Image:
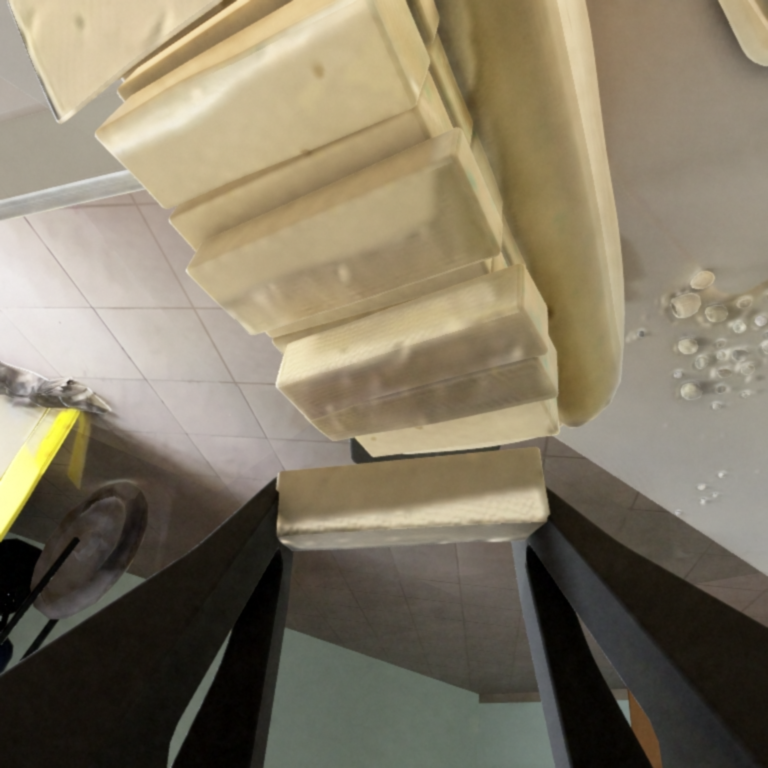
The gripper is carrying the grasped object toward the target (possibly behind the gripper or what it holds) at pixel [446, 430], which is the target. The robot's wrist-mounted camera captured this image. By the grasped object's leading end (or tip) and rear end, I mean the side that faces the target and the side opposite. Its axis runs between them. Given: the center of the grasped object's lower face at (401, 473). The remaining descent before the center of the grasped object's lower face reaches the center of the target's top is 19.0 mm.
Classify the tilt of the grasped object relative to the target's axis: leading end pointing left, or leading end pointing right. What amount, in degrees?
left, 10°

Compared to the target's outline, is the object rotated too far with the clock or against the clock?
with

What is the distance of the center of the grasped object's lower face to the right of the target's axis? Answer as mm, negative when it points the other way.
-8

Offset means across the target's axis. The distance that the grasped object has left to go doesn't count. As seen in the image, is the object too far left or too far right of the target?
Too far left

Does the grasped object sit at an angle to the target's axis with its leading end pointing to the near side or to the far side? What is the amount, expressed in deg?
near side, 11°

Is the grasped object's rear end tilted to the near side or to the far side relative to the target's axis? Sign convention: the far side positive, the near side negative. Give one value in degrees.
+11

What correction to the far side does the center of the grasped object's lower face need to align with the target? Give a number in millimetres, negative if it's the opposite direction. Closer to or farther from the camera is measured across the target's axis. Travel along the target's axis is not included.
+11

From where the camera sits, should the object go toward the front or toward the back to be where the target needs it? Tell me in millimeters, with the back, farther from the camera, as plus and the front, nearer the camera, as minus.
+11 mm
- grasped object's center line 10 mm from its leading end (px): (403, 524)
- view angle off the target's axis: 56°
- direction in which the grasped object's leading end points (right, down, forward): [-0.01, -0.89, 0.46]
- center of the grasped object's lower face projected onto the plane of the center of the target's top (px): (413, 396)
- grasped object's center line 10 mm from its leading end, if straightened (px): (394, 520)
